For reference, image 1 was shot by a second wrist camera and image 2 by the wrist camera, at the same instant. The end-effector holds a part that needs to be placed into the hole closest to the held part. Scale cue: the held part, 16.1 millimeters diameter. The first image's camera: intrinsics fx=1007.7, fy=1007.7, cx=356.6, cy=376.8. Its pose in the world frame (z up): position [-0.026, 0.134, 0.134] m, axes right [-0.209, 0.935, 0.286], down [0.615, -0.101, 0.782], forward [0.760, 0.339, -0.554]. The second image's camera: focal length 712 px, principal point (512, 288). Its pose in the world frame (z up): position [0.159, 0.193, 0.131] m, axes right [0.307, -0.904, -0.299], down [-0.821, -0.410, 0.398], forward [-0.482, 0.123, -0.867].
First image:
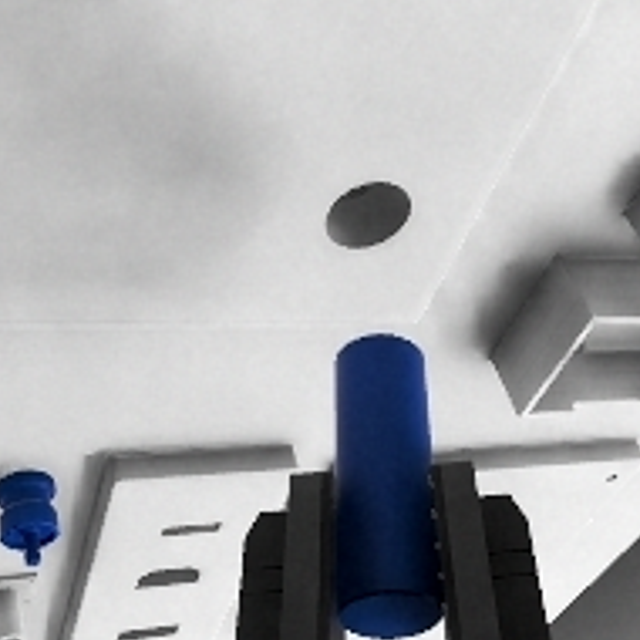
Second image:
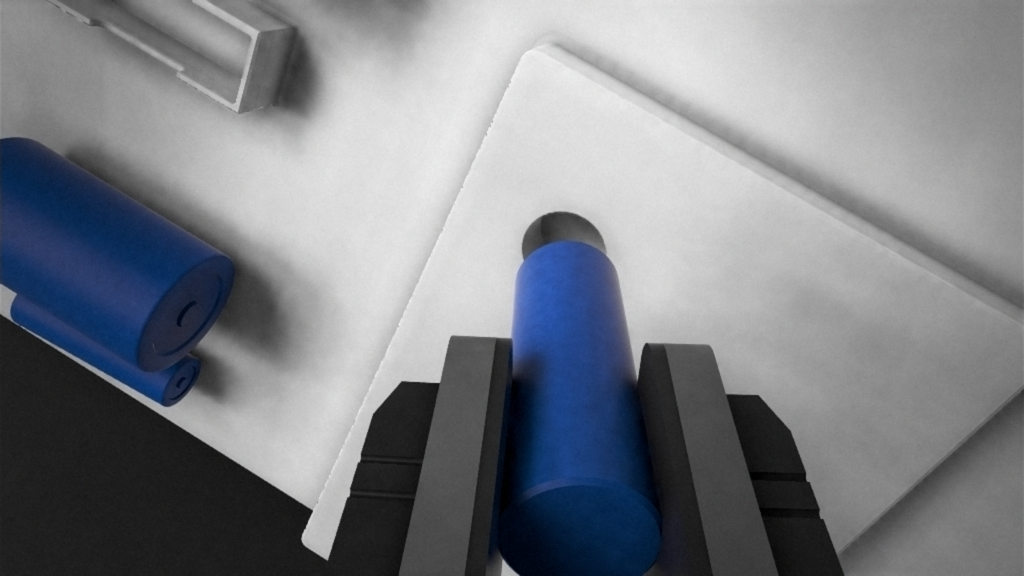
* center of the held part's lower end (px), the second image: (566, 286)
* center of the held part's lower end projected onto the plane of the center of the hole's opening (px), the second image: (601, 227)
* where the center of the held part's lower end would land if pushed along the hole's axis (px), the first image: (336, 249)
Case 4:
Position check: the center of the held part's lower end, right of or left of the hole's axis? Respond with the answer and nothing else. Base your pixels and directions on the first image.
left
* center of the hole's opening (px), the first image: (368, 216)
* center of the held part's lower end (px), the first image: (379, 361)
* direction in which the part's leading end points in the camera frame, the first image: [-0.02, -0.78, 0.63]
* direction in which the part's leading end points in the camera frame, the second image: [0.04, -0.50, 0.87]
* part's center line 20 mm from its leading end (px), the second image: (570, 361)
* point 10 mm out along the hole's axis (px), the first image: (384, 254)
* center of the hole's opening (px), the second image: (563, 253)
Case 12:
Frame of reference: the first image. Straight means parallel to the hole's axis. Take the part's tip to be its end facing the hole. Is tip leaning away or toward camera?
away
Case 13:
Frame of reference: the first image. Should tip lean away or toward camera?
toward
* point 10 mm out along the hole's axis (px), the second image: (550, 272)
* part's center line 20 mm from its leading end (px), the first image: (383, 454)
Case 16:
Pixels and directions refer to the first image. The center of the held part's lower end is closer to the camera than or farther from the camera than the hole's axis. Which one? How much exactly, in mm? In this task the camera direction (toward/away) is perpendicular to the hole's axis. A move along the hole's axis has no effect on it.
5 mm farther
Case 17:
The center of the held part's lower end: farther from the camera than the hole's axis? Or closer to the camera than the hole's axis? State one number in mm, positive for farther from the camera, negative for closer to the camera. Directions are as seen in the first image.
5
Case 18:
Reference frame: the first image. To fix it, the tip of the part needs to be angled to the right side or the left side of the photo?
It needs to be angled to the left side.
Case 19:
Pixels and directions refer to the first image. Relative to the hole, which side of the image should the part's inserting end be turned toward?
Left
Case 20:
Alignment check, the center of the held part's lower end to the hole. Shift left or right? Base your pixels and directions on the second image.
left
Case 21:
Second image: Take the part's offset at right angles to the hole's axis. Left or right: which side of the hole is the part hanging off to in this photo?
right
